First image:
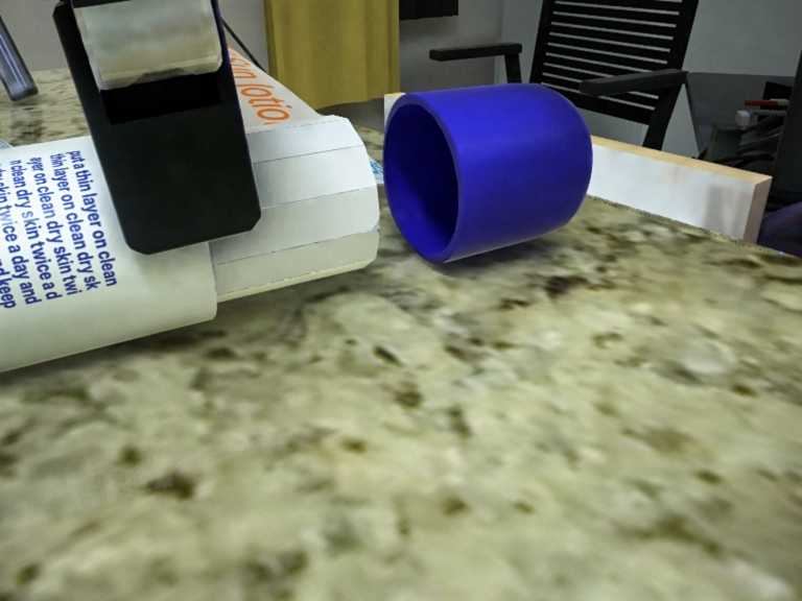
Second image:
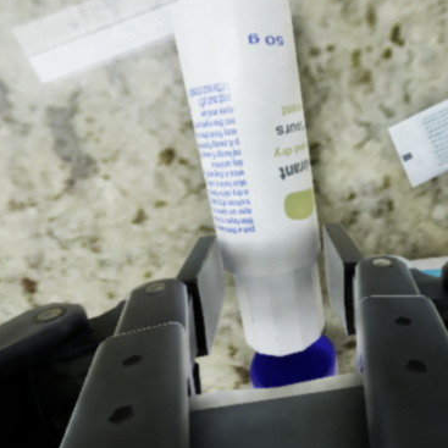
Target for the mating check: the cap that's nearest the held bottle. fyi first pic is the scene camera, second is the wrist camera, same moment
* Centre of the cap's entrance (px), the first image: (418, 181)
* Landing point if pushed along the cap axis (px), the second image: (291, 360)
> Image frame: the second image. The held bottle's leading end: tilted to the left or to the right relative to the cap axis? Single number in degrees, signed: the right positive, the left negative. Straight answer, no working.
-1
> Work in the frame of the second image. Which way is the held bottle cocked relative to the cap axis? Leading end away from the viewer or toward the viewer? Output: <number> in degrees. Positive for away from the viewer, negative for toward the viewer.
-1
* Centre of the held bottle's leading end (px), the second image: (284, 326)
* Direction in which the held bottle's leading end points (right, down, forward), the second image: [0.13, 0.95, 0.28]
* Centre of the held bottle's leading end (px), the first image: (348, 192)
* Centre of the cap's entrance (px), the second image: (292, 359)
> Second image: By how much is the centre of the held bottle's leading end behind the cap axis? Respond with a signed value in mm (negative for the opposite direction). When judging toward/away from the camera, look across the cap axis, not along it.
-0.5
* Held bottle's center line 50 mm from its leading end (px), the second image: (265, 211)
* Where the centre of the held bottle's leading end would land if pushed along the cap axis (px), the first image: (420, 179)
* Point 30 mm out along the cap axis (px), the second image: (281, 299)
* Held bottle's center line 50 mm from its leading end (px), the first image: (100, 241)
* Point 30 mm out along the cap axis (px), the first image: (291, 204)
